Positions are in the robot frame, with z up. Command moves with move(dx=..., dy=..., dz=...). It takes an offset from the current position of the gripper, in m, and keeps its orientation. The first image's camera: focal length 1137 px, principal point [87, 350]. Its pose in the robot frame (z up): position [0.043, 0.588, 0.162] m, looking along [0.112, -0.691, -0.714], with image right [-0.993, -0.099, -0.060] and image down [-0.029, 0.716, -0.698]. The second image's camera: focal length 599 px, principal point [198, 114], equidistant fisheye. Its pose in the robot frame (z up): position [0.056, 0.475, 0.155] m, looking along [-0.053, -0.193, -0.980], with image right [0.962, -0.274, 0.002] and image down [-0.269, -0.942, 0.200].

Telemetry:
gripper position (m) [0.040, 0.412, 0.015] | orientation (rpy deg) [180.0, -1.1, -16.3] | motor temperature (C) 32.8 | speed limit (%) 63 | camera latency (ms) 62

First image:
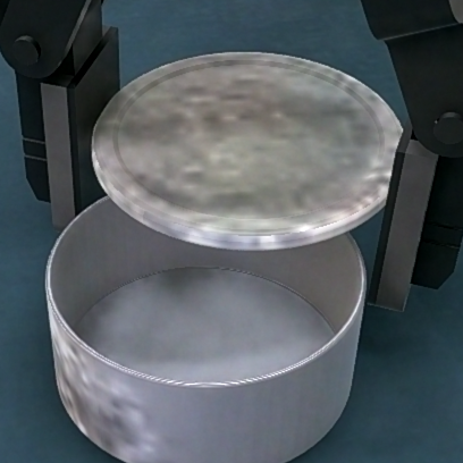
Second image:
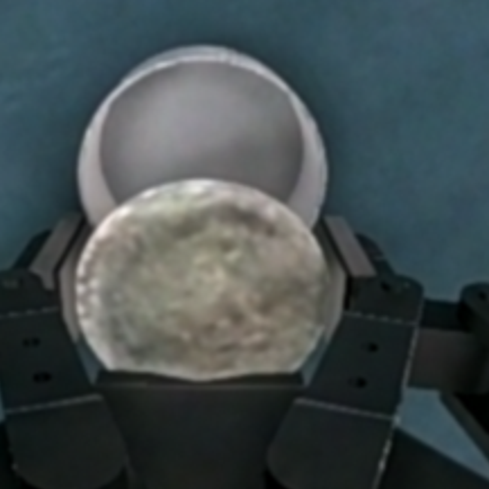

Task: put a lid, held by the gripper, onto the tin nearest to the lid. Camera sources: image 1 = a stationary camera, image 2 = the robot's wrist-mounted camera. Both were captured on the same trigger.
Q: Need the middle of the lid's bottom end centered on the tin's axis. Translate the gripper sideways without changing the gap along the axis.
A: move(dx=0.007, dy=0.025, dz=0.000)
